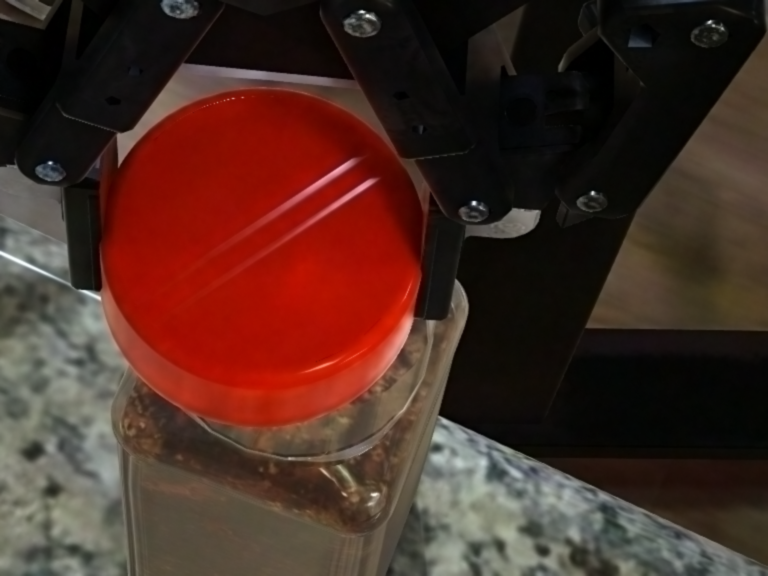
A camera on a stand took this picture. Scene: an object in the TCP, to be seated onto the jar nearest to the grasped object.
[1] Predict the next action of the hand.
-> Tilt the object's back end 3 degrees farther from the camera, pivoting on its lower end. Shift the object 7.5 mm right and 0.7 mm farther from the camera. Then guide it straight on.
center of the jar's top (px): [301, 283]
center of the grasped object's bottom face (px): [260, 276]
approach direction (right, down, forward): [-0.09, 0.40, 0.91]
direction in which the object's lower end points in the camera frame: [-0.08, 0.35, 0.93]
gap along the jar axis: 2.4 mm
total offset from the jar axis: 7.5 mm
